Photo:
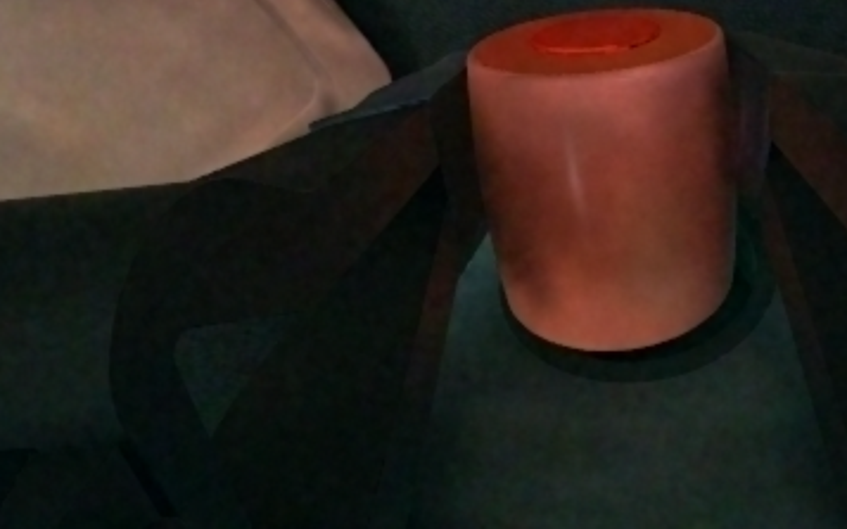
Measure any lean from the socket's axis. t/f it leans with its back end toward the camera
false

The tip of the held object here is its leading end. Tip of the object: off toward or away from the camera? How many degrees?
Toward, 10.3°

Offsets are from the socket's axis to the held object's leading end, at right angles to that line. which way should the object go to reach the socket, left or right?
right

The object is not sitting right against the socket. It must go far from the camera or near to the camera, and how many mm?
Far from the camera, by 9 mm.
